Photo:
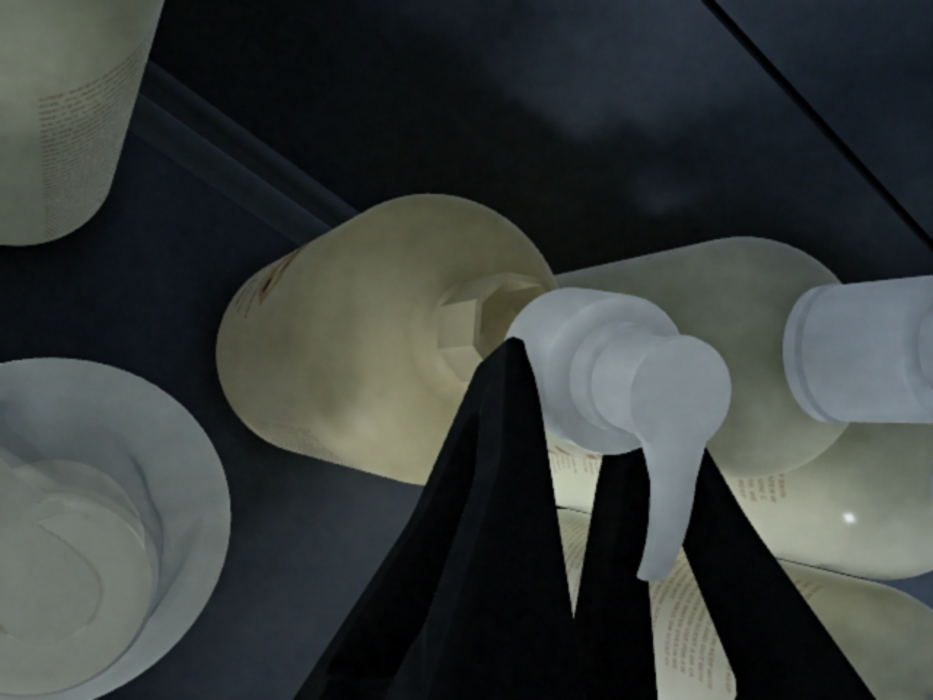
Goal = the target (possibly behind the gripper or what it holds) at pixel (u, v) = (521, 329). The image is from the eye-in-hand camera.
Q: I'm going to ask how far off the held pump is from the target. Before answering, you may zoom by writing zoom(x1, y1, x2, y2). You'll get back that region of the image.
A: zoom(440, 190, 830, 580)
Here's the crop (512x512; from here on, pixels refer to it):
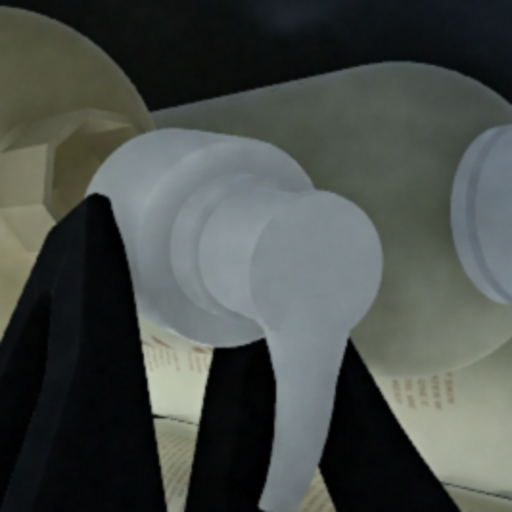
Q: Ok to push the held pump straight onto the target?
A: Not yet. Swing the held pump's back end 8 deg toward the top of the picture and 12 deg away from the viewer, pivoting on its leading end. Shift the held pump 7.3 mm toward the top of the picture and 6.4 mm toward the viewer. Then guide it straight on.
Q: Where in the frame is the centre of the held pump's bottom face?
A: (170, 224)
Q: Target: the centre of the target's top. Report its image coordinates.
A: (107, 182)
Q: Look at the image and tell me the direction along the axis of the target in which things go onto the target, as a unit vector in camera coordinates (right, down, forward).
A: [-0.48, 0.04, 0.88]
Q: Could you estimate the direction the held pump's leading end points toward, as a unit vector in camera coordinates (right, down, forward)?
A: [-0.30, -0.12, 0.95]
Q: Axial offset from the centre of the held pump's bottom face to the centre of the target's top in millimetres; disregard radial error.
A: 6.6 mm
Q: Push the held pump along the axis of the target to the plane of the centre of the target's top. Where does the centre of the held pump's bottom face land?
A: (145, 225)
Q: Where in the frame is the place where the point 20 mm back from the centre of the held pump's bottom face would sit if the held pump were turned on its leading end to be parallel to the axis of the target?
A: (258, 219)
